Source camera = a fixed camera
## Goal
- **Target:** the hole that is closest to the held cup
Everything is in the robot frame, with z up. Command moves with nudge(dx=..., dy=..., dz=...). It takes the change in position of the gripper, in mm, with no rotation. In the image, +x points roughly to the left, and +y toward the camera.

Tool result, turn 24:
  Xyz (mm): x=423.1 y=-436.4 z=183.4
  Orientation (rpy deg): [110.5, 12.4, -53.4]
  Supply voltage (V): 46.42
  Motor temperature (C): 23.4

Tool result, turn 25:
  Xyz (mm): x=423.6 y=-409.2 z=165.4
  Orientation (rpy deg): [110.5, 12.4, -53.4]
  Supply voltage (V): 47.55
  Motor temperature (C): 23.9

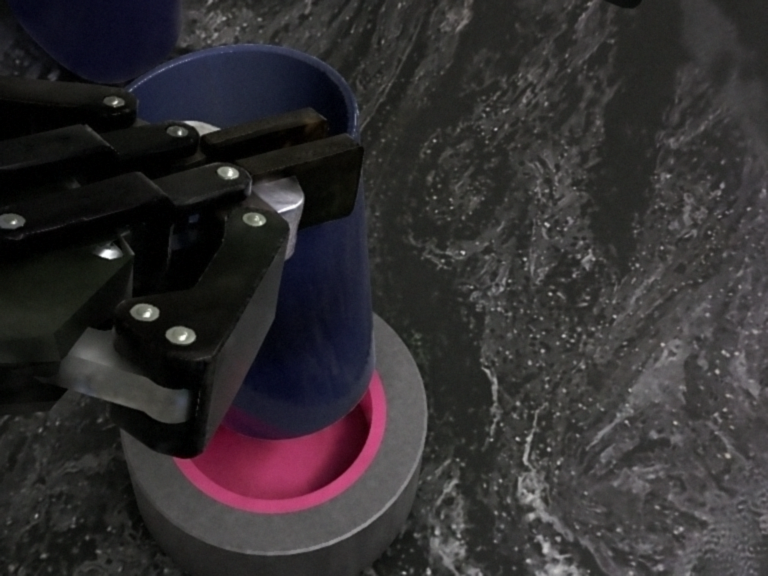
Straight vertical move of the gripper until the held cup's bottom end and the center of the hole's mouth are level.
nudge(dx=0.0, dy=0.0, dz=-9.9)
